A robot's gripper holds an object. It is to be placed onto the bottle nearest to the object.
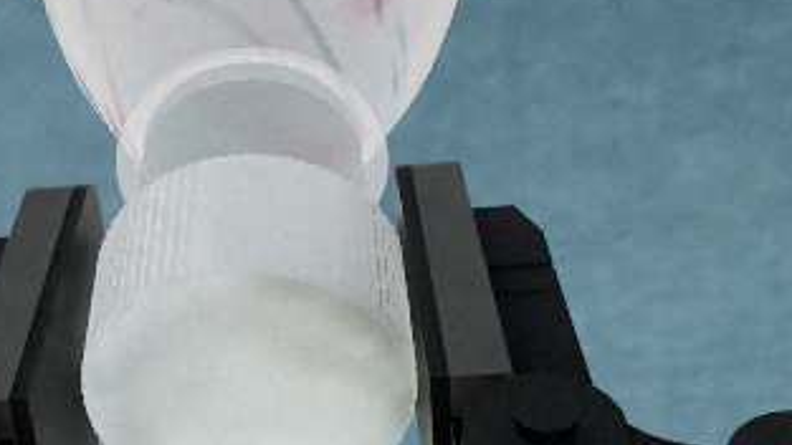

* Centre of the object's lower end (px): [252, 278]
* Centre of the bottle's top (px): [251, 170]
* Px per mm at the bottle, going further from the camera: 6.7
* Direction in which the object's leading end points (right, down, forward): [0.02, -0.49, 0.87]
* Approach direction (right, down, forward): [0.00, -0.52, 0.85]
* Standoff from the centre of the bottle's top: 18 mm
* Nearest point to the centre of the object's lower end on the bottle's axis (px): [253, 276]
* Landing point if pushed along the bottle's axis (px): [251, 171]
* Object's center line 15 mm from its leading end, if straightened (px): [253, 385]

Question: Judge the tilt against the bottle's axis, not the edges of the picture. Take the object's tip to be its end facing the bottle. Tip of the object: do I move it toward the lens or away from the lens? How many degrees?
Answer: Toward the lens, 2°

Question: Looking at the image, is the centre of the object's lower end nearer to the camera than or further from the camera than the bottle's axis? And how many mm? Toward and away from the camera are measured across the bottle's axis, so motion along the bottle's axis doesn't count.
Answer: 0 mm

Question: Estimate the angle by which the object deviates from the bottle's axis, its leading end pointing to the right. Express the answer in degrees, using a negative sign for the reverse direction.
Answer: 1
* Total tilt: 3°
